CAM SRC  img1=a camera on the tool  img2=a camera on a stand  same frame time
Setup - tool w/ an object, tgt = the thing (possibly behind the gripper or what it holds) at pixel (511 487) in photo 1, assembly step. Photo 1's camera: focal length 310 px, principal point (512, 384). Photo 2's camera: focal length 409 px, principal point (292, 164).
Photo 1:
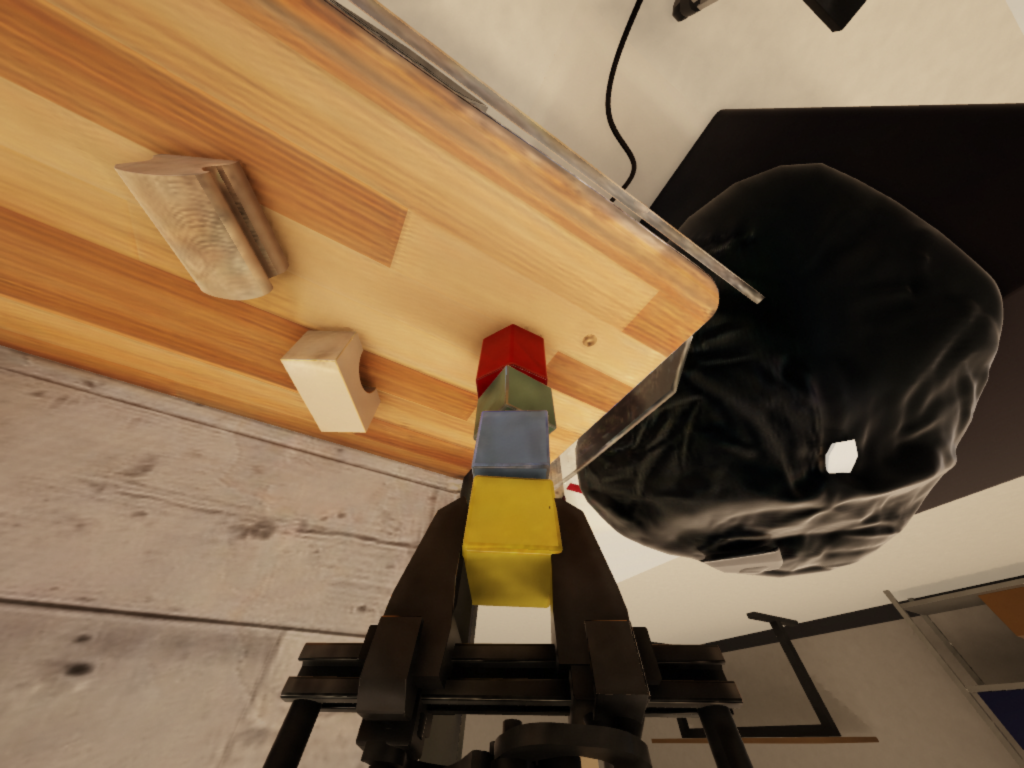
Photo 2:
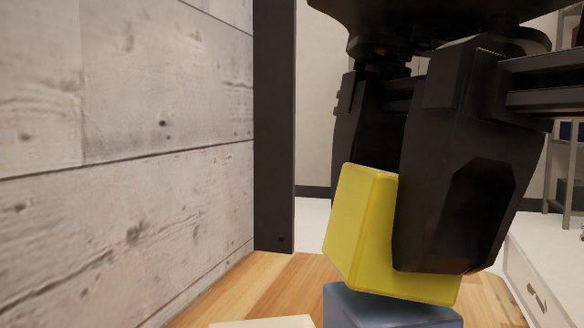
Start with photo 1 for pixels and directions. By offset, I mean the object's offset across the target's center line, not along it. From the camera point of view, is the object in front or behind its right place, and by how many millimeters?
Behind, 2.0 mm
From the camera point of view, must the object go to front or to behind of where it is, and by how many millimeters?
To front, 2.0 mm
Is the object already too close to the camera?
No
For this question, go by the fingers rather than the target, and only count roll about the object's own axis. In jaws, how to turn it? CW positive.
-8°
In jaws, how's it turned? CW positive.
+8°
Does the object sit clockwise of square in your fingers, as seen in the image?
Yes
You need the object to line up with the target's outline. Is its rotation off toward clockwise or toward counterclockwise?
It's off toward clockwise.
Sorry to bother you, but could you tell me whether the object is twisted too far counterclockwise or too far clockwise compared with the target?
Clockwise
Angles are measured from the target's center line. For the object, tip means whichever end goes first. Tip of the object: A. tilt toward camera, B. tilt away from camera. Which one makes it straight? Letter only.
A
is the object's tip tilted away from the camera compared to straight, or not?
yes
